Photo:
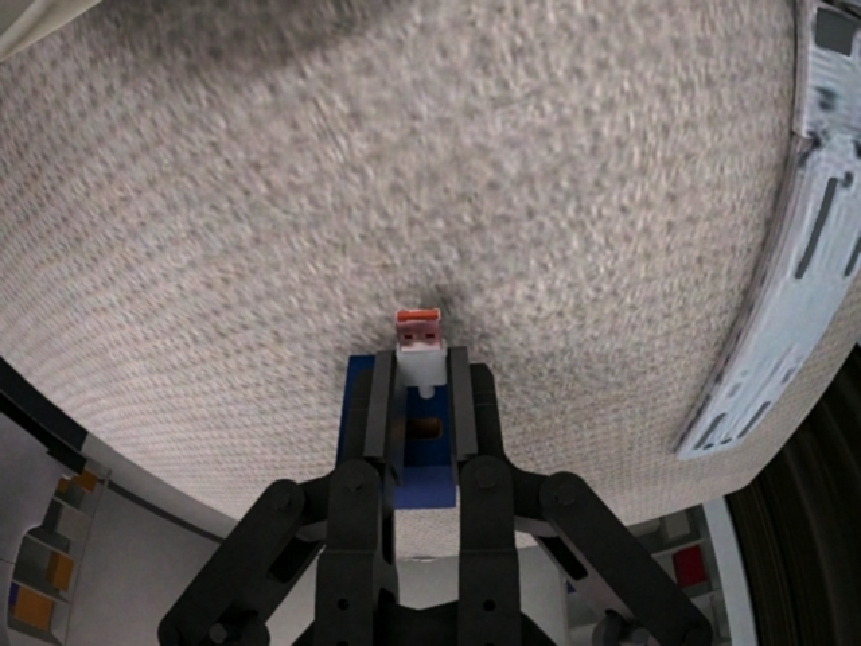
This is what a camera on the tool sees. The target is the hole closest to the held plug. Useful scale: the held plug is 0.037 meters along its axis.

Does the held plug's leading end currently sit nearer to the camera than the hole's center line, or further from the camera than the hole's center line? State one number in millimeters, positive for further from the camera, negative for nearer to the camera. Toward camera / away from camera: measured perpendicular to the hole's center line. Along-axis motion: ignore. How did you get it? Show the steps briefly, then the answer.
Leading end at (426, 393), hole at (416, 428)
Gap along the axis ≈ 6.6 mm
Pushed straight in, it lands at (427, 403)
Its miss has a component of 23.6 px further from the camera
Scale that way ≈ 2.46 px/mm
Offset = 23.6 / 2.46 = 9.6 mm
So: 9.6
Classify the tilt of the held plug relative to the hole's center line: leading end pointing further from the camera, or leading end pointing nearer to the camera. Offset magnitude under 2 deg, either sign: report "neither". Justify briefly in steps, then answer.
Leading end at (426, 393)
30 mm back along its center line: (419, 332)
If it were straight, that would be at (421, 332)
The difference has a component of 0.2 px further from the camera
At about 2.59 px/mm, that's 0.2 / 2.59 = 0.1 mm
Its back end leans asin(0.1 / 30) = 0° that way
So: neither
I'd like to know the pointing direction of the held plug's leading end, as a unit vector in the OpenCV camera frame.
[0.06, 0.70, 0.71]
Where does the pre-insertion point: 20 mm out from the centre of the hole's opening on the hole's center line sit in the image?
(411, 396)
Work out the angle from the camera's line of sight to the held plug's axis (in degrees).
35 deg
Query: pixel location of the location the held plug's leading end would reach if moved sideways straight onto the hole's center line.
(414, 419)
